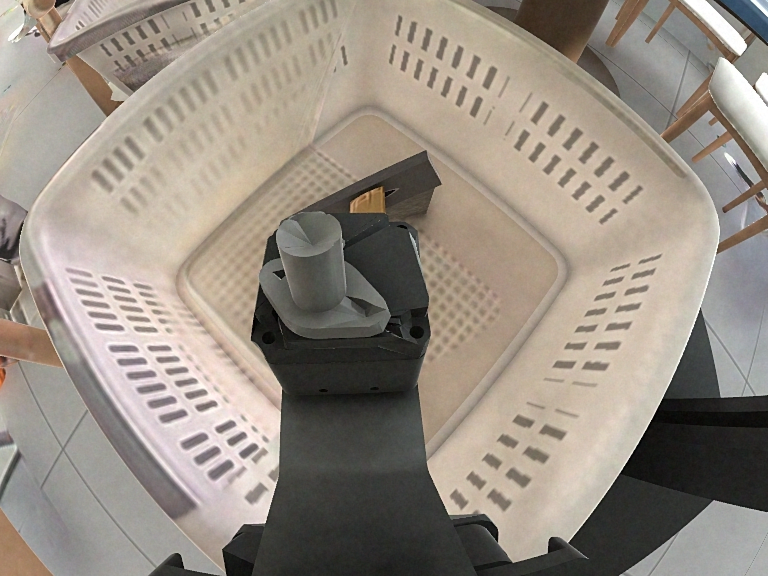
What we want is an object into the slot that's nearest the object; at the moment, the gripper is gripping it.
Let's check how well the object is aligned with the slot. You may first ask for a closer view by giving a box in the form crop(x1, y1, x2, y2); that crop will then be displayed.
crop(310, 140, 420, 250)
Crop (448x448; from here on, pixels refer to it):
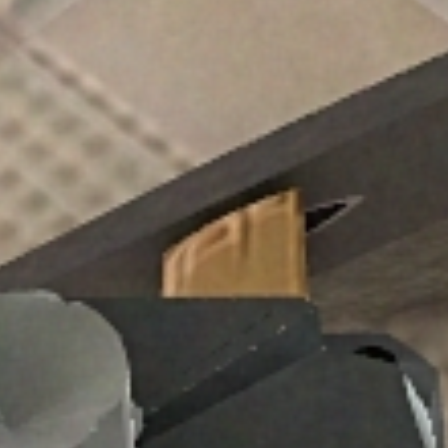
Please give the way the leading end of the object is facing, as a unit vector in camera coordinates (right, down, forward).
[-0.03, -0.77, 0.64]
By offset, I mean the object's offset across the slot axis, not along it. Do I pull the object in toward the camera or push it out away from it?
Push it out away from the camera, 6.0 mm.
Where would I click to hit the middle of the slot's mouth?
[276, 234]
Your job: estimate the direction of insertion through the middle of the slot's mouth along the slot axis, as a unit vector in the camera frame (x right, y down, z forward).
[-0.02, -0.80, 0.61]
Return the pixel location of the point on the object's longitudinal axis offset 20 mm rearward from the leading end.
[231, 278]
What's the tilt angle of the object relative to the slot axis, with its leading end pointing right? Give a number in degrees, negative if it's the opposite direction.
0
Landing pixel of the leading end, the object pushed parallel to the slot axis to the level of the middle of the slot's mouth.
[232, 211]
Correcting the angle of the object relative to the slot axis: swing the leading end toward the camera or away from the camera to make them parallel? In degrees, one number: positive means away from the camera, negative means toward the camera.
-2
